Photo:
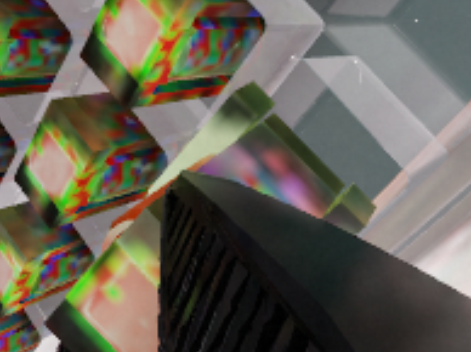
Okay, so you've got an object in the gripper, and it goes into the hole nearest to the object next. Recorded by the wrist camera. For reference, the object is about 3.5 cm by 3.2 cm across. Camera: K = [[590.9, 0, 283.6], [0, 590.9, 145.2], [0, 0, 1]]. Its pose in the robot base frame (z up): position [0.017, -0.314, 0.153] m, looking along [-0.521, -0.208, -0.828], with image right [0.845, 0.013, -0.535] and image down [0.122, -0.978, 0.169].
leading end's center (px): [275, 181]
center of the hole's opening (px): [298, 172]
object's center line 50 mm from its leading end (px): [145, 312]
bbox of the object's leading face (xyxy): [194, 91, 365, 263]
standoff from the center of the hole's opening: 10.6 mm
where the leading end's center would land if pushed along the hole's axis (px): [300, 171]
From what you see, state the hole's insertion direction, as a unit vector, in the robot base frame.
[0.00, 0.00, -1.00]
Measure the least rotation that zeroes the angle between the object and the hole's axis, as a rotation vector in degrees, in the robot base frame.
[-8, -11, 0]
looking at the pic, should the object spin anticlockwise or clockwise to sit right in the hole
anticlockwise
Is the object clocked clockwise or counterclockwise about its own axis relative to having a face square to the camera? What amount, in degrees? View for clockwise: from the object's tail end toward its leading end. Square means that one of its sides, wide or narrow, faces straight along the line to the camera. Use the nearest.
clockwise, 1.0°
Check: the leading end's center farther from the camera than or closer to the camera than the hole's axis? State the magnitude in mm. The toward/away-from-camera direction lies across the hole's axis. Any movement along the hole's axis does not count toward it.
closer, 0.5 mm
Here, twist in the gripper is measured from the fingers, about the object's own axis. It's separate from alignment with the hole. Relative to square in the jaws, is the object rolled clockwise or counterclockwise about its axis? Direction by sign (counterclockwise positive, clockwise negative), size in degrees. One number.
-4.5
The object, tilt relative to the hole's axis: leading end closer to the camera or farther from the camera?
farther
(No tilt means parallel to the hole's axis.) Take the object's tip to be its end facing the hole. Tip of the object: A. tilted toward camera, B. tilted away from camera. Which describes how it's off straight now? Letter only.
B
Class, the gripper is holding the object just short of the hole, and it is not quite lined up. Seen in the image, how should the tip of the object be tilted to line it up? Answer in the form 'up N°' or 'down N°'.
down 12.3°
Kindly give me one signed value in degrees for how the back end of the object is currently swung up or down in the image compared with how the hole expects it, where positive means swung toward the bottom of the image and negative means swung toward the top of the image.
+12.3°
